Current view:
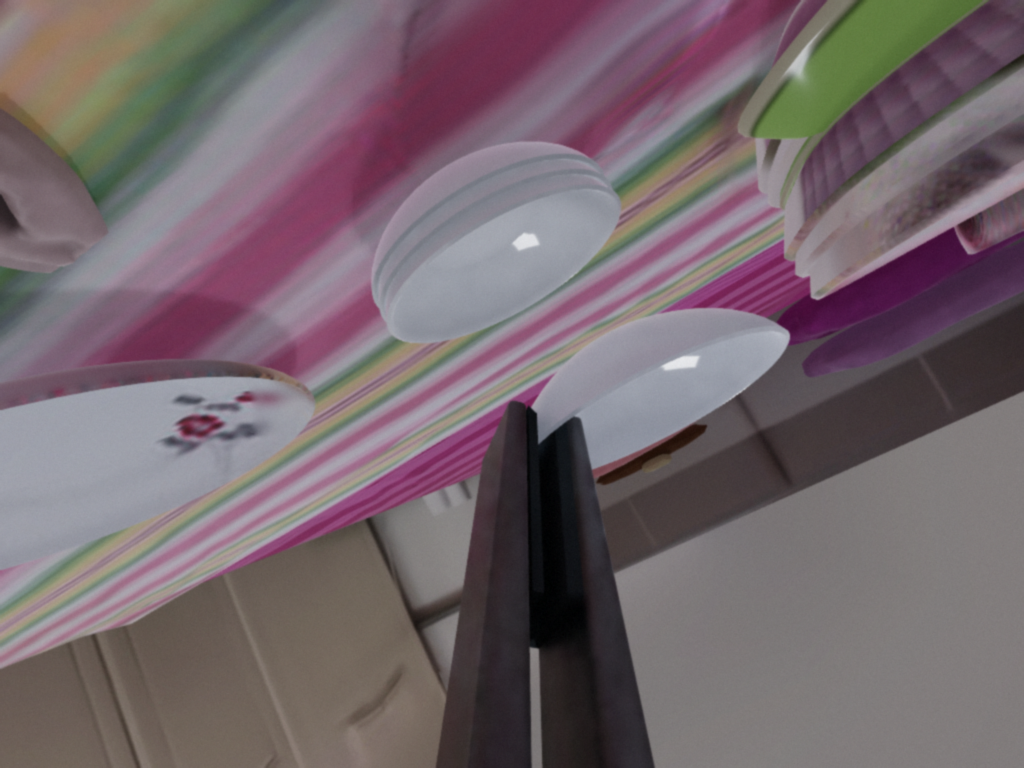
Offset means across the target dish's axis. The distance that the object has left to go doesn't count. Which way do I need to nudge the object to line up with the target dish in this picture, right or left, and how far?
Left, 16 mm
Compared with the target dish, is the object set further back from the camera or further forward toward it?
Further forward
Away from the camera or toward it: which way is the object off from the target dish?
toward
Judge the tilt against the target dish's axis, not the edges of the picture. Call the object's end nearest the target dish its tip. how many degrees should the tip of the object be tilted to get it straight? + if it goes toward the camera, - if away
+13°
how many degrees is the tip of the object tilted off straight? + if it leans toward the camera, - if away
-13°
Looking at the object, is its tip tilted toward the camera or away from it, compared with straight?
away
